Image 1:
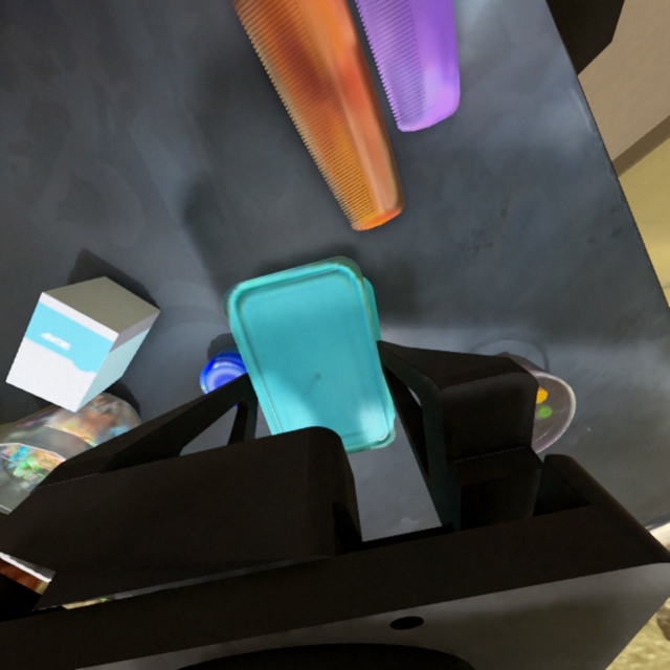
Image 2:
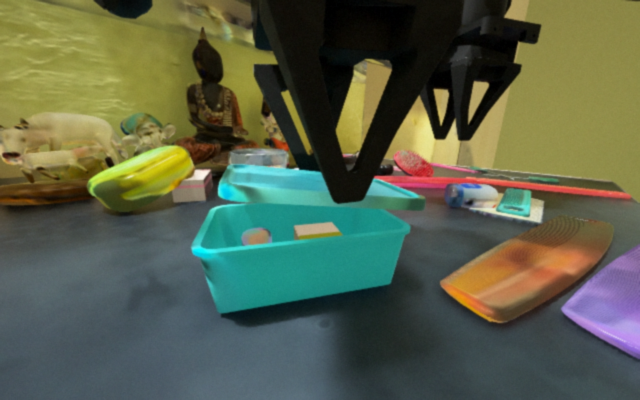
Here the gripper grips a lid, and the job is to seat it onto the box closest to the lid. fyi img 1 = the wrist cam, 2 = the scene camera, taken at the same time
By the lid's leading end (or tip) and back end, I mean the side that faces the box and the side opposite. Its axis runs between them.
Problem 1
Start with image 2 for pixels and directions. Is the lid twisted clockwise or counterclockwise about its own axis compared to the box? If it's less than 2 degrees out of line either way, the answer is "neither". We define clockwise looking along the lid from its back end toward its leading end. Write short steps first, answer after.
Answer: Across its leading end, its midline runs from (222, 182) to (396, 195)
Matched to the box, that would run from (223, 182) to (397, 195)
So it's rolled about 1° counterclockwise
Answer: neither
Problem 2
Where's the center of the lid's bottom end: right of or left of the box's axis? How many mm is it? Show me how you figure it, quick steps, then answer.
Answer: Leading end at (319, 189), box at (302, 216)
Gap along the axis ≈ 14.1 mm
Pushed straight on, it lands at (319, 211)
Its miss has a component of 16.9 px right
Scale that way ≈ 1.65 px/mm
Offset = 16.9 / 1.65 = 10.2 mm
Answer: right, 10.2 mm
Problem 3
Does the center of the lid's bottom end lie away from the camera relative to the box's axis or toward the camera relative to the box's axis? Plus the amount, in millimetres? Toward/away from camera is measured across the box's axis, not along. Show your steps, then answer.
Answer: Image 2: leading end at (319, 189), box at (302, 216)
Image 1: leading end at (317, 370), box at (330, 372)
Let g be the gap along the axis, d the offset away from image 2's camera, and s the offset to the right in image 2
s ≈ 10.2 mm
In image 2 it looks 15.8 mm out along the axis: 0.94 g + 0.35 d - 0.01 s = 15.8
In image 1 it looks -7.3 mm across the axis (right is positive): -1.0 d + 0.05 s = -7.3
Solving: g = 14.0 mm, d = 7.8 mm
Answer: away, 7.8 mm
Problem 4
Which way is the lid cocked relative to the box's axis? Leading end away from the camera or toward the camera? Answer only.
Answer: toward
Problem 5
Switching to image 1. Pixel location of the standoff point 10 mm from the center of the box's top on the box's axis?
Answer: (331, 381)
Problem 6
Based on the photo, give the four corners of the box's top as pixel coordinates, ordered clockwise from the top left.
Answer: (243, 301), (370, 270), (396, 425), (301, 446)
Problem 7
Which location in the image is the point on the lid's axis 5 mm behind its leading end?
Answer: (316, 374)
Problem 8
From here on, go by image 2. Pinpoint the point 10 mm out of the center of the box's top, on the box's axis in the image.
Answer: (302, 199)
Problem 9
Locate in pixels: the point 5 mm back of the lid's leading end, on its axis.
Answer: (321, 181)
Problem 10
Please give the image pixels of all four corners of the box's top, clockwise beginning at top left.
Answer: (211, 205), (362, 196), (420, 230), (184, 256)
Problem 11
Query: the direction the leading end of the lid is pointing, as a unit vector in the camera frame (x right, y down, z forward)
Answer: [-0.14, 0.96, 0.24]
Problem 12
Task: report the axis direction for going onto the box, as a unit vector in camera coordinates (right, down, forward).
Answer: [-0.02, 0.96, 0.28]
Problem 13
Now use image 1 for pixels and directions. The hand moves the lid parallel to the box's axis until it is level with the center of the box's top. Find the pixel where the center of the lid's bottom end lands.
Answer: (317, 357)
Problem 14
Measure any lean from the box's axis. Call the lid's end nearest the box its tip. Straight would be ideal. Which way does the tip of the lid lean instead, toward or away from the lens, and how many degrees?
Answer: Away from the lens, 7°
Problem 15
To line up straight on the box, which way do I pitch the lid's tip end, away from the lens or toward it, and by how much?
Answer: Toward the lens, 7°
